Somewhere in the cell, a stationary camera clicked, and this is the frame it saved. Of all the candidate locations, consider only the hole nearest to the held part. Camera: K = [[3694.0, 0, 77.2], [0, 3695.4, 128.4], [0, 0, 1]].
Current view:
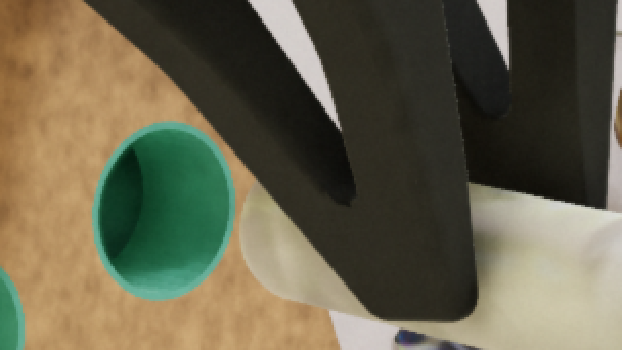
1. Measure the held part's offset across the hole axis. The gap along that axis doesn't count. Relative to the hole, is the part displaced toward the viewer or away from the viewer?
Toward the viewer
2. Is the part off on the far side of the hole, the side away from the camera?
No
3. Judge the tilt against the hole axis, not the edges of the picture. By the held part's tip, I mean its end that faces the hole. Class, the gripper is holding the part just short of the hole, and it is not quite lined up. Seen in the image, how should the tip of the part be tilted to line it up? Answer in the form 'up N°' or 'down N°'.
down 2.1°
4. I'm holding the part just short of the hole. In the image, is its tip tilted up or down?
Up
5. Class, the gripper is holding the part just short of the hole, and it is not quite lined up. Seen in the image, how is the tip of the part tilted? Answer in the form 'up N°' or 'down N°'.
up 2.1°
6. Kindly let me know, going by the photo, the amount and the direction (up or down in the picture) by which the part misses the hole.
Up, 1.1 mm
